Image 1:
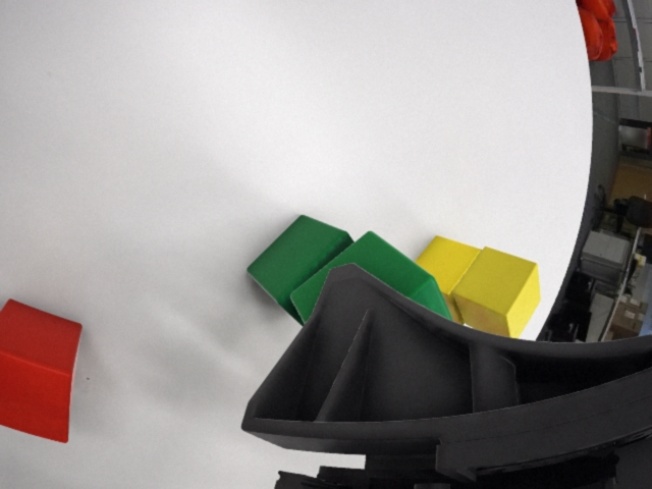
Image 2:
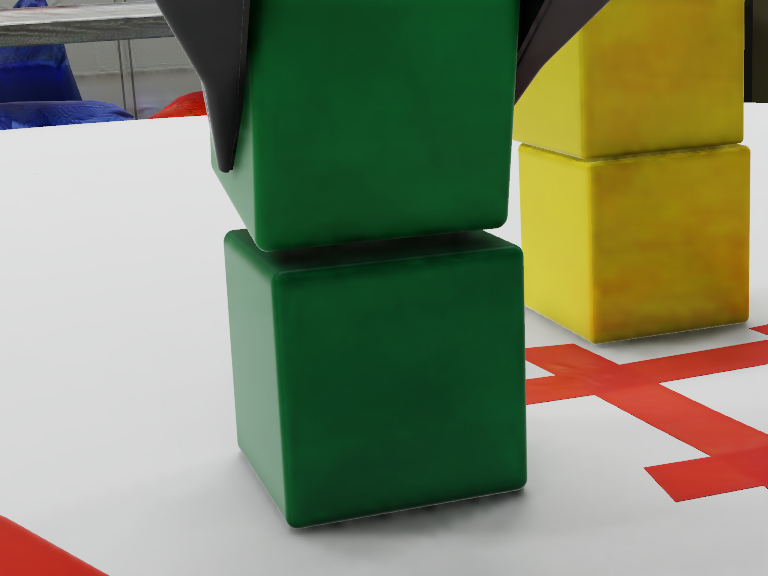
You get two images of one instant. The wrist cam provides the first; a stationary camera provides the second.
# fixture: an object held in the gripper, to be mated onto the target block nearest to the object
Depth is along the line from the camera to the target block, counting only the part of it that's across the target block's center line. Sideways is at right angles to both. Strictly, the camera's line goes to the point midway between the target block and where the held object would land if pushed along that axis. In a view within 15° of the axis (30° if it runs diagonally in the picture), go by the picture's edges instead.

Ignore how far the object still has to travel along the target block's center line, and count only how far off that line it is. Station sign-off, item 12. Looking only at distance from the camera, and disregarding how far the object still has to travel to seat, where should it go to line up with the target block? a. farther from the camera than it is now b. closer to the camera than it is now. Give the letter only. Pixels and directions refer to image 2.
b
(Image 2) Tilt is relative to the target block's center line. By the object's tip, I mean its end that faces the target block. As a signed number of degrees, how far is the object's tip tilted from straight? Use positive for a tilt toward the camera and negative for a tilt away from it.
-10°
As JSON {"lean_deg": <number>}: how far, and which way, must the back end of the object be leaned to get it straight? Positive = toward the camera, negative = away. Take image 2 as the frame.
{"lean_deg": -10}
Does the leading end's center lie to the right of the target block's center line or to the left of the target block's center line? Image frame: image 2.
Left
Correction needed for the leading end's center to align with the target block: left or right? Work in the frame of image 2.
Right
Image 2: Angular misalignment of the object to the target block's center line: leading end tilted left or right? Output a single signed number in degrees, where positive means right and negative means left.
-3
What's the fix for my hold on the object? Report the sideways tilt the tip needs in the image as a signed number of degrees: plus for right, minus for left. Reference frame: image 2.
3°
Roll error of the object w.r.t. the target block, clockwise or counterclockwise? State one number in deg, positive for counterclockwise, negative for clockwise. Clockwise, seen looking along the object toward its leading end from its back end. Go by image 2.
-1
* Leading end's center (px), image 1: (352, 292)
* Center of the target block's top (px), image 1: (338, 295)
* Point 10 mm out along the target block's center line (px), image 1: (349, 303)
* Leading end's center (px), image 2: (352, 200)
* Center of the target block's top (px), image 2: (364, 235)
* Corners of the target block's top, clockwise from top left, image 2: (222, 228), (437, 205), (524, 243), (274, 273)
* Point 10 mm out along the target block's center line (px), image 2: (361, 186)
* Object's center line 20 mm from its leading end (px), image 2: (352, 105)
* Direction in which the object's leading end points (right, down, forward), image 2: [-0.01, 0.92, 0.40]
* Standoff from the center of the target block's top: 0.007 m
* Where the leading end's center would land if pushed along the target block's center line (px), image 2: (354, 231)
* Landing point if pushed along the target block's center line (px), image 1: (345, 287)
